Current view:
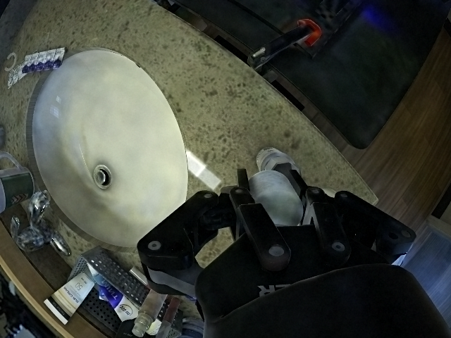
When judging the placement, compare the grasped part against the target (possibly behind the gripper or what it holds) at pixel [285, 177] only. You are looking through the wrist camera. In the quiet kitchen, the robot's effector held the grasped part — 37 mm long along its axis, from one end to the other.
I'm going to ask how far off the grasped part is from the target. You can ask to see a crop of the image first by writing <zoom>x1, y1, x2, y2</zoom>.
<zoom>210, 130, 320, 240</zoom>
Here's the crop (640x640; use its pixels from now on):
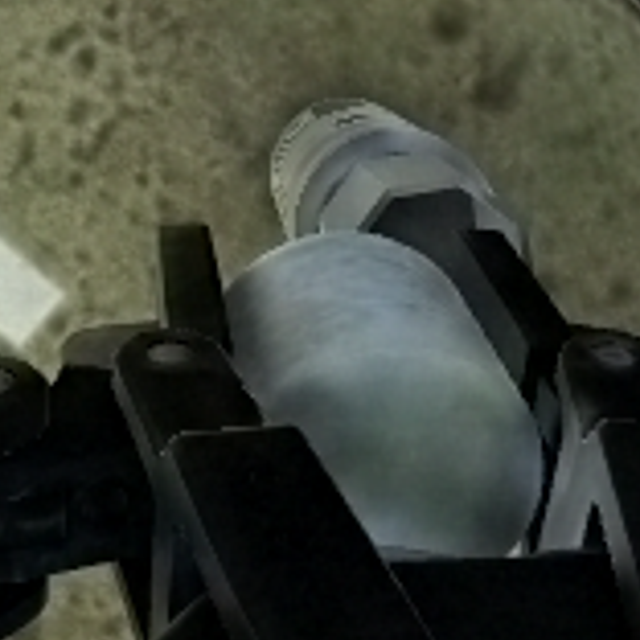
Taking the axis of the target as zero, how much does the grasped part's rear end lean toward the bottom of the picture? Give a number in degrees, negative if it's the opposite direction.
10
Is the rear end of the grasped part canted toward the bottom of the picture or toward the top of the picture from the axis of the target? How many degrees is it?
Down, 10°
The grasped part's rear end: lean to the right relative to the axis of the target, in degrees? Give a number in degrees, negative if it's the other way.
3
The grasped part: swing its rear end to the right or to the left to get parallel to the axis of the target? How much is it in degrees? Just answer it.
Left, 3°
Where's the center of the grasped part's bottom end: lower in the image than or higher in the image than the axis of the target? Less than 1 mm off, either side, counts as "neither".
Lower
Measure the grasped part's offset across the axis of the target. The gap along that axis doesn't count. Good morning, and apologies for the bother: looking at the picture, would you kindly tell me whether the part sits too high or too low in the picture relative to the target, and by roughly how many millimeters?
Too low, by 6.5 mm
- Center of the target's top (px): [438, 277]
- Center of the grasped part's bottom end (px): [336, 349]
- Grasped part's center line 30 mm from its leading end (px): [377, 465]
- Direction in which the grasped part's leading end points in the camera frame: [0.03, -0.33, 0.94]
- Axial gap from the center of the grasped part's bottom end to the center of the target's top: 15.7 mm
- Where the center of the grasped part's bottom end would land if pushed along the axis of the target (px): [325, 320]
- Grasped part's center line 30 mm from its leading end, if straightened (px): [364, 423]
